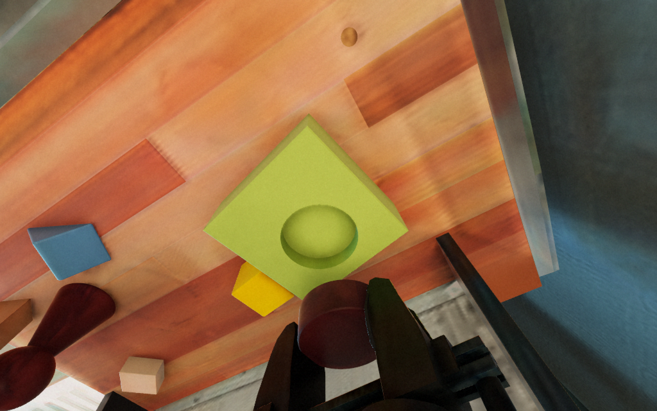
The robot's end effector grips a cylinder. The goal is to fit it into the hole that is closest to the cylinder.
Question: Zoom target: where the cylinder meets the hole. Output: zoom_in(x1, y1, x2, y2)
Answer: zoom_in(240, 120, 460, 340)
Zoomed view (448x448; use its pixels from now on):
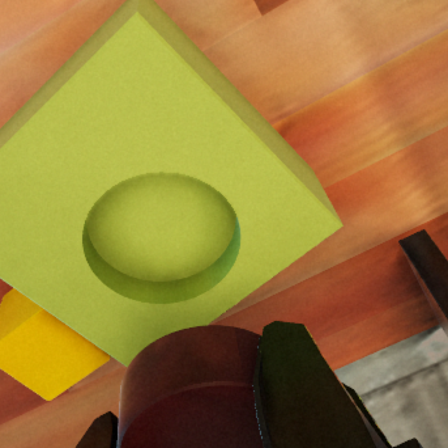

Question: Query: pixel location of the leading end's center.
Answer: (207, 387)

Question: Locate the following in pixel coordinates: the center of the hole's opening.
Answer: (162, 242)

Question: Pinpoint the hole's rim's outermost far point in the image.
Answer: (167, 303)

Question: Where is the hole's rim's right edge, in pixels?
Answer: (240, 236)

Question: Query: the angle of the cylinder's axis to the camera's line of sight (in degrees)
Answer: 50

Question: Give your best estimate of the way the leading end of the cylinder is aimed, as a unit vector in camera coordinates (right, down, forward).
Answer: [-0.05, -0.47, 0.88]

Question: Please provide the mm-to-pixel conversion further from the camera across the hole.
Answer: 3.1

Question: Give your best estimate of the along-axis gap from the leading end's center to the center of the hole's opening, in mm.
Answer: 30

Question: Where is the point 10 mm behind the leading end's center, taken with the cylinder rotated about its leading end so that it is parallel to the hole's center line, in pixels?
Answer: (211, 424)

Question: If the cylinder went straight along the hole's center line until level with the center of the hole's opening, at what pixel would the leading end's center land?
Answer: (198, 301)

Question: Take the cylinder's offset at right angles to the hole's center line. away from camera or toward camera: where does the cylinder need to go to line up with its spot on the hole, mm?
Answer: toward camera, 21 mm

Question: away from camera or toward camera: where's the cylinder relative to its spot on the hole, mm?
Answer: away from camera, 21 mm
